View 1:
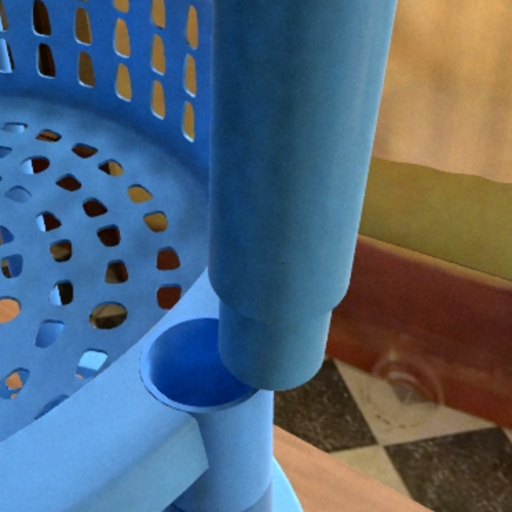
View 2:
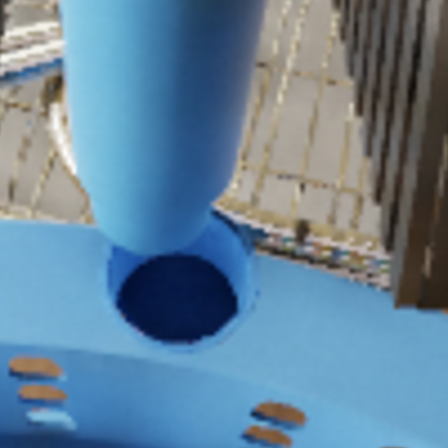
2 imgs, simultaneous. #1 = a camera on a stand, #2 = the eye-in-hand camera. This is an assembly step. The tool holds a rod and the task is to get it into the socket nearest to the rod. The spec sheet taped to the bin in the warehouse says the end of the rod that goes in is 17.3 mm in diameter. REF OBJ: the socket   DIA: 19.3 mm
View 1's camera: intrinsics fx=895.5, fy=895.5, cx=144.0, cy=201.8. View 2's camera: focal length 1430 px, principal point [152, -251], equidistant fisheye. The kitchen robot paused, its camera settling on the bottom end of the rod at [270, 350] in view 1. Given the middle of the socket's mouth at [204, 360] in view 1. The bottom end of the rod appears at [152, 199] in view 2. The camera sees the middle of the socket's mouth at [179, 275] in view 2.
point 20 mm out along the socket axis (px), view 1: [197, 272]
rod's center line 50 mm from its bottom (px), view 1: [293, 97]
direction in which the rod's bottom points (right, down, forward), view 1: [0.03, 0.75, 0.66]
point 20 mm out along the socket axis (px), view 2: [181, 242]
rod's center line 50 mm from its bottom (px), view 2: [161, 39]
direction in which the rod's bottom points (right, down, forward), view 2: [-0.02, 0.62, 0.78]
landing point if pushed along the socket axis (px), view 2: [152, 205]
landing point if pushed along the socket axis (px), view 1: [271, 363]
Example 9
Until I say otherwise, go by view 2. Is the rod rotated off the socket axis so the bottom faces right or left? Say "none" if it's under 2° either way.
none
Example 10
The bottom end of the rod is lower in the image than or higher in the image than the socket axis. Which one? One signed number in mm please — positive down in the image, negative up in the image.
-10.5
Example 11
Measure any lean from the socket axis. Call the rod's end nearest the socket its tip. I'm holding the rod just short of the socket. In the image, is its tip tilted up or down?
Down
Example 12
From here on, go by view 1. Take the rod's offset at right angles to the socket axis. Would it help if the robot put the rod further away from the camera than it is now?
Yes
